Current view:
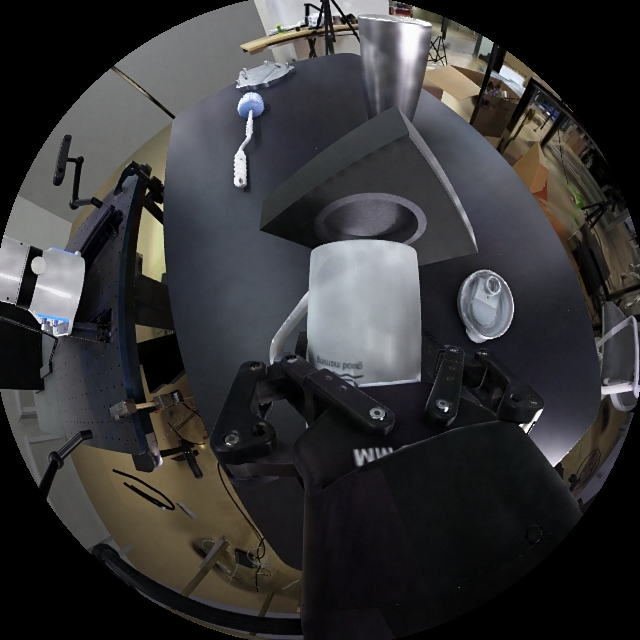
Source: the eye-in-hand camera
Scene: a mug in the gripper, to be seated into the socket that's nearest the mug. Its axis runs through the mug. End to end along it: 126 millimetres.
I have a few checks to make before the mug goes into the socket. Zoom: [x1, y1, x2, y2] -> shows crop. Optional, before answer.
[160, 60, 550, 450]
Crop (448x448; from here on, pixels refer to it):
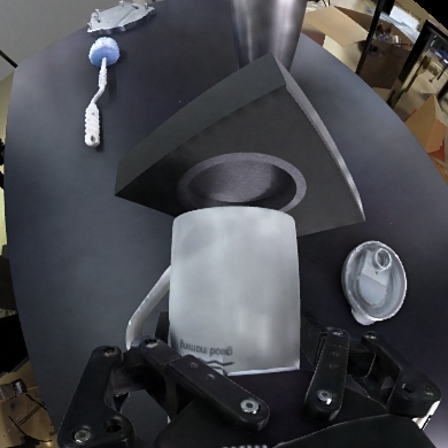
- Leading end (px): (234, 219)
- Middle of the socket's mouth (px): (242, 194)
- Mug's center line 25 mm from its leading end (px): (235, 262)
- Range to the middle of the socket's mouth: 17.7 cm
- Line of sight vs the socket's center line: 59 degrees
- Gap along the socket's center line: 24 mm
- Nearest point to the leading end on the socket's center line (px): (245, 227)
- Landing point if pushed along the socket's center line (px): (231, 185)
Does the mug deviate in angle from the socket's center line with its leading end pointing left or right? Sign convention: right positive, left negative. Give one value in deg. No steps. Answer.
2
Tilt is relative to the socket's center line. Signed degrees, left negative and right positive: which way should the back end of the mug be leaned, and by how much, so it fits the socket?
+2°
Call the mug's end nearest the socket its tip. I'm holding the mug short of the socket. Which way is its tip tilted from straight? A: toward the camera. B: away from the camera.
A
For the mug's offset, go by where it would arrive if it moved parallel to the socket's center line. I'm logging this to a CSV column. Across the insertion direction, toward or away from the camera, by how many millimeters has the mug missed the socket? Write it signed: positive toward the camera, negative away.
12
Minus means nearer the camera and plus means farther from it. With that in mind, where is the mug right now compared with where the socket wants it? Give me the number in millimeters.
-12 mm
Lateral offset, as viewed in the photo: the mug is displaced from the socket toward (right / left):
Left
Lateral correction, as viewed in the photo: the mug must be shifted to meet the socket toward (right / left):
Right
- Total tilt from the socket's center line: 15 degrees
